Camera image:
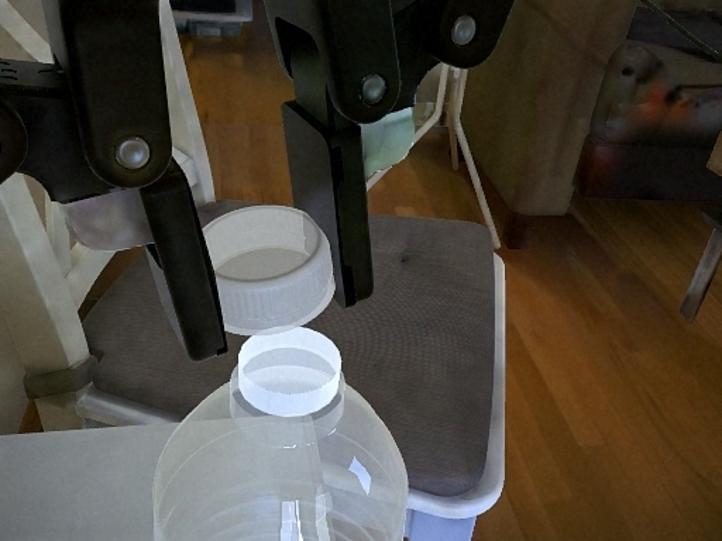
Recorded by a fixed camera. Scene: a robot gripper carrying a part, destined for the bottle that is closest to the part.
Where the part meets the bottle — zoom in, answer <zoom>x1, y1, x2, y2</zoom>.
<zoom>180, 160, 420, 400</zoom>
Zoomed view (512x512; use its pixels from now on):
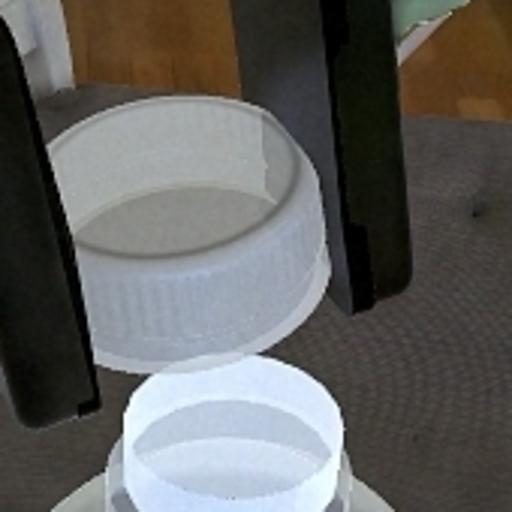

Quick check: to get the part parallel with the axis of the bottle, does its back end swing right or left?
right

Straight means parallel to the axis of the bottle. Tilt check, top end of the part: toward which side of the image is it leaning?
Left

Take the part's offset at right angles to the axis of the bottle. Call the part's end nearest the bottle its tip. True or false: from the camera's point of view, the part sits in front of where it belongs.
False

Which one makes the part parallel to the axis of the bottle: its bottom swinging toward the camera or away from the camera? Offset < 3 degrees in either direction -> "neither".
toward

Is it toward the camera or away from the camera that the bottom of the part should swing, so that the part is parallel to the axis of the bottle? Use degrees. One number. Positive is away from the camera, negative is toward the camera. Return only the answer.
-5
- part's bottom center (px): [183, 270]
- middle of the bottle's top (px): [234, 420]
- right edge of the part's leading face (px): [331, 261]
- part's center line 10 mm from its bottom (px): [169, 186]
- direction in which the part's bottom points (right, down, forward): [0.03, 0.77, 0.64]
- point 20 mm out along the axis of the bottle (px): [244, 257]

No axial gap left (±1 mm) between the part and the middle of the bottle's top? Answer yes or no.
no
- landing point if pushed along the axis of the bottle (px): [178, 409]
